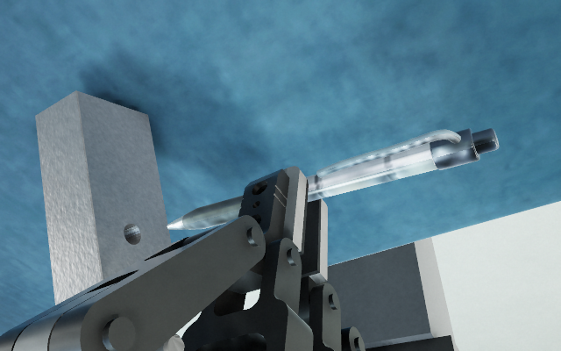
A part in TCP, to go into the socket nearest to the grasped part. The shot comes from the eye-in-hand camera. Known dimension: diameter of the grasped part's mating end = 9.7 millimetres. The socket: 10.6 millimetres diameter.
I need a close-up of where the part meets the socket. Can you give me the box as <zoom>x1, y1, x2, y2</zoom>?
<zoom>80, 170, 220, 310</zoom>
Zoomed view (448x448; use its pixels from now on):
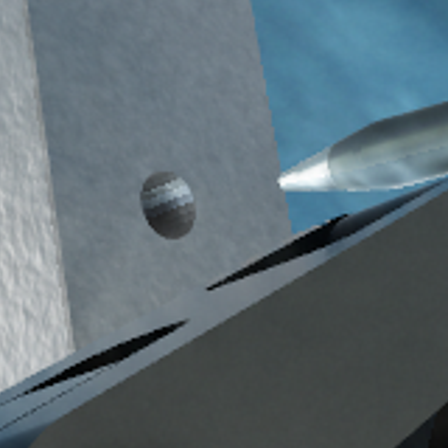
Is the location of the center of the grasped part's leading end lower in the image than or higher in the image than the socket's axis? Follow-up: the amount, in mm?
3.0 mm lower
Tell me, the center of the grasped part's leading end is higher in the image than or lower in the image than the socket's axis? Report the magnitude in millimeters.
3.0 mm lower
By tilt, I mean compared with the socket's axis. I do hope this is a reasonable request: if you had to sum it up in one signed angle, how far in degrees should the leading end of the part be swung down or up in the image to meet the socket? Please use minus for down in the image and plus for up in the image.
-4°
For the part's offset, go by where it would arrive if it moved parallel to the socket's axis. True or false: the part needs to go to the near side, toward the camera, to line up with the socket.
True
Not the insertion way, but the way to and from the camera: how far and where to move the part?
2.1 mm closer to the camera
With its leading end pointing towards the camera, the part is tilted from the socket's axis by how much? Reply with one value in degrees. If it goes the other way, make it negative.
-8
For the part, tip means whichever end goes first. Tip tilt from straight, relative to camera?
8° away from the camera.
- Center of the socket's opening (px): (168, 205)
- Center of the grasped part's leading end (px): (286, 181)
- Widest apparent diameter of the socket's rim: 71 px
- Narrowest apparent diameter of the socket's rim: 52 px
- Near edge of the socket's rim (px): (143, 214)
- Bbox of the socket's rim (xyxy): [140, 171, 195, 239]
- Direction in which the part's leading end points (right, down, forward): [-0.82, 0.25, 0.52]
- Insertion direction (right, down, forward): [-0.86, 0.33, 0.40]
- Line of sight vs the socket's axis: 46 deg
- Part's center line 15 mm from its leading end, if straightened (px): (365, 151)
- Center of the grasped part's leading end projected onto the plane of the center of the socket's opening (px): (185, 220)
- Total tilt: 9 deg
